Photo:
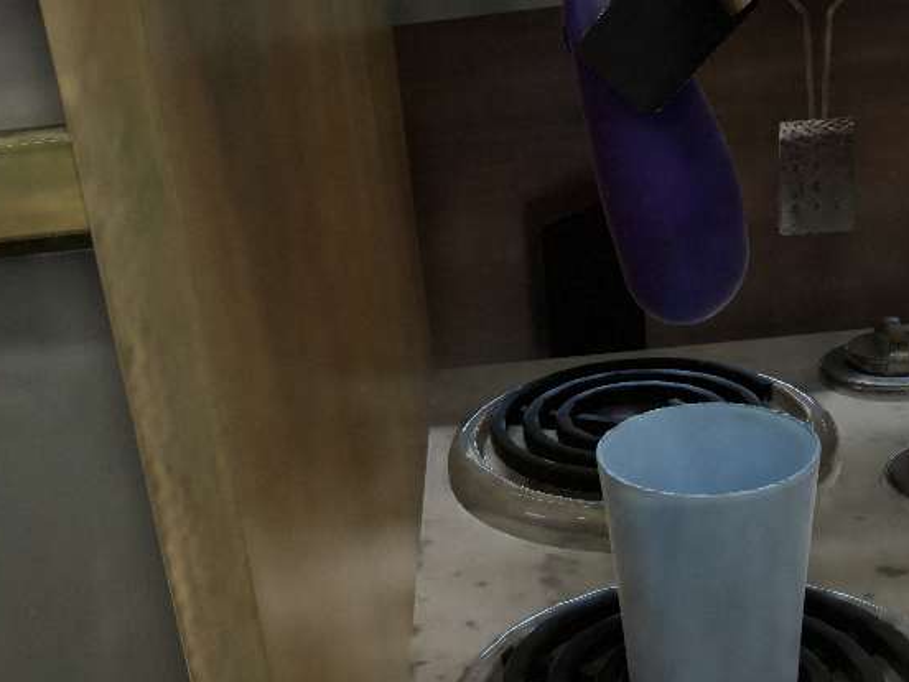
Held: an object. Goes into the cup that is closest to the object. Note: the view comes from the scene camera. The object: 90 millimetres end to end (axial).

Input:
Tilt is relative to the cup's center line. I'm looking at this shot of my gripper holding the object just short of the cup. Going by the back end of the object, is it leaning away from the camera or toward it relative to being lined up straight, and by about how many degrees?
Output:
Toward the camera, 3°

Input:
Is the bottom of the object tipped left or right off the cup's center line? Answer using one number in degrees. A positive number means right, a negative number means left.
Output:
13

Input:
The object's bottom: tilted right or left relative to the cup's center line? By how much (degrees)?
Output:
Right, 13°

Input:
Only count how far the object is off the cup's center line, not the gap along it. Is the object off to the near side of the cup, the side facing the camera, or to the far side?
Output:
far

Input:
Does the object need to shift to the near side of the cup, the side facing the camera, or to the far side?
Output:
near

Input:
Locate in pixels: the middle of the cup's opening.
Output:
(706, 446)

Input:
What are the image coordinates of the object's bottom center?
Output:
(699, 317)

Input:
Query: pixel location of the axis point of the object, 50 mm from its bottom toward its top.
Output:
(638, 113)

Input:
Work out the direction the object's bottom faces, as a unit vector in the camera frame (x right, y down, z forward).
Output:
[0.35, 0.84, 0.41]

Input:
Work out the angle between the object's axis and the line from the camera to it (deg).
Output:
68°

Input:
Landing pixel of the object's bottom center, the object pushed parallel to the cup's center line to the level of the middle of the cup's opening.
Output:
(701, 392)
